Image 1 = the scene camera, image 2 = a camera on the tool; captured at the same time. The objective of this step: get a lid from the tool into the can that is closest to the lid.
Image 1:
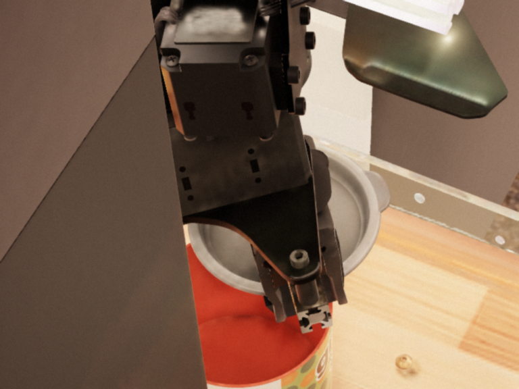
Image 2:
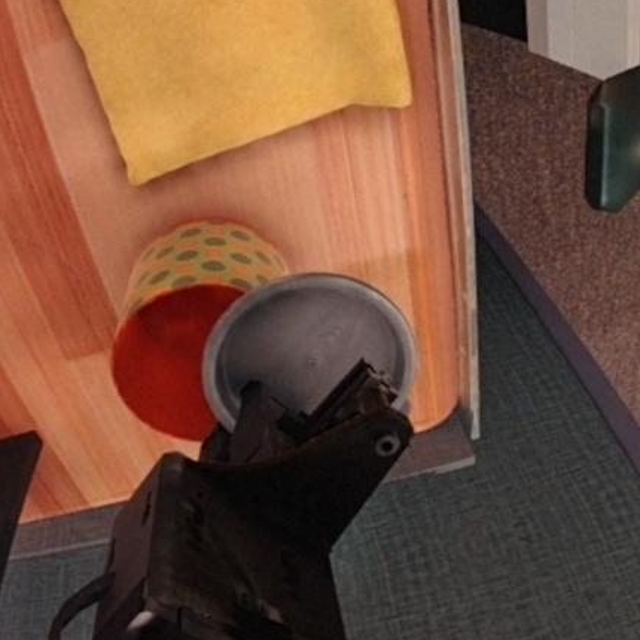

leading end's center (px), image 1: (285, 226)
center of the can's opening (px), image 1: (238, 306)
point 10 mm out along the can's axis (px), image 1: (237, 290)
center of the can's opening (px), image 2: (207, 371)
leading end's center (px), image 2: (309, 363)
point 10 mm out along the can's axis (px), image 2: (207, 390)
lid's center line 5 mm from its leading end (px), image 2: (310, 371)
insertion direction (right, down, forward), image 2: [-0.22, -0.64, 0.74]
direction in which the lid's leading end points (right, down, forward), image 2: [-0.21, -0.59, 0.78]
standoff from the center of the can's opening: 6.4 mm
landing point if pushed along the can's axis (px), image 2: (306, 351)
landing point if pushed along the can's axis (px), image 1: (285, 237)
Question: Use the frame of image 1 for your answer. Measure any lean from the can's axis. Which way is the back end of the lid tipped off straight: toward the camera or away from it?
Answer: The back end is tipped away from the camera.
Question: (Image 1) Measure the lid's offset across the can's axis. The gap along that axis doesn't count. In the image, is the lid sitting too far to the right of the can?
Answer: Yes
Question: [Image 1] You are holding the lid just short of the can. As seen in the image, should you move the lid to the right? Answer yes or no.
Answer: No
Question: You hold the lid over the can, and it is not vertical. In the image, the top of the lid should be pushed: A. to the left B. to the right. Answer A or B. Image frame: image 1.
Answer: B
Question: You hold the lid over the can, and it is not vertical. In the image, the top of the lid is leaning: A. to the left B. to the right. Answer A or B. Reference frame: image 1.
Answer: A
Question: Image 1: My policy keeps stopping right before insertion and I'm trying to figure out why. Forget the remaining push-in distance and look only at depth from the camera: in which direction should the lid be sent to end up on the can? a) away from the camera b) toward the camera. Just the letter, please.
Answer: b
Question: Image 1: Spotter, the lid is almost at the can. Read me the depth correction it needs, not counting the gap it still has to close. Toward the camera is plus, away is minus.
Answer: +28.1 mm
